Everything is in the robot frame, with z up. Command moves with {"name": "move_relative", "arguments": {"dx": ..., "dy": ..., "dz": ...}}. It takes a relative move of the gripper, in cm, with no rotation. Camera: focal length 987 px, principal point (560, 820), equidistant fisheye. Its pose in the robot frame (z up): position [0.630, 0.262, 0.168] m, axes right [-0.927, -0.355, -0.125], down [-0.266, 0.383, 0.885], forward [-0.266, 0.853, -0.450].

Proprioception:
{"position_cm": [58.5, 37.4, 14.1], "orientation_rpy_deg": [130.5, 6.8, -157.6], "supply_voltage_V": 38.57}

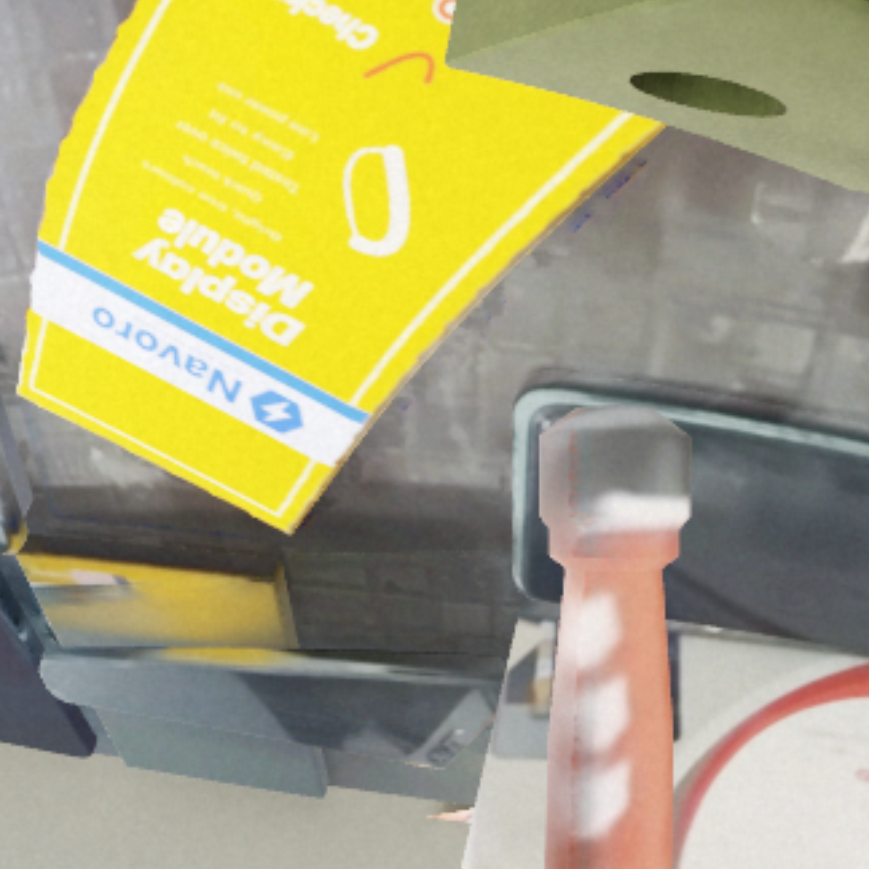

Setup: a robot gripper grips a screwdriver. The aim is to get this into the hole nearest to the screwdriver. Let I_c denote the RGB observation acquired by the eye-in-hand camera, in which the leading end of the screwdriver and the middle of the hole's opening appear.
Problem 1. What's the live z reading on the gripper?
14.1 cm

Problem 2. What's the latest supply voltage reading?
38.57 V

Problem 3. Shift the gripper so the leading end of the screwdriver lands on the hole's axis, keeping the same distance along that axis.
{"name": "move_relative", "arguments": {"dx": -0.4, "dy": 0.1, "dz": -0.3}}
